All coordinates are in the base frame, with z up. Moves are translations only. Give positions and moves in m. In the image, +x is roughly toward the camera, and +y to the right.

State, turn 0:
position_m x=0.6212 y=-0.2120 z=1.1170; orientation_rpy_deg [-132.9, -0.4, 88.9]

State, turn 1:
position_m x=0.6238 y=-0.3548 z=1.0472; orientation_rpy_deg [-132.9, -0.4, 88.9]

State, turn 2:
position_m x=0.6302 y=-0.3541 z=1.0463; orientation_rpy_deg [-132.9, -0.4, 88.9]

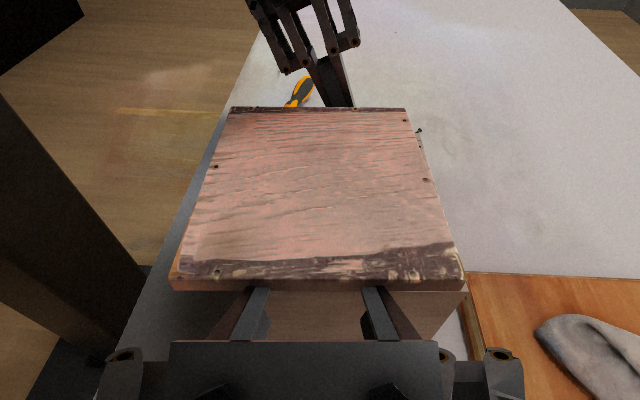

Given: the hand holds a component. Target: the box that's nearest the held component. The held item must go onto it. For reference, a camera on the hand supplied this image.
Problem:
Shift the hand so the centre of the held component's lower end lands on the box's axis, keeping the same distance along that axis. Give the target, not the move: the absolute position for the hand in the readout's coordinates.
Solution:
x=0.6089 y=-0.3270 z=1.0463
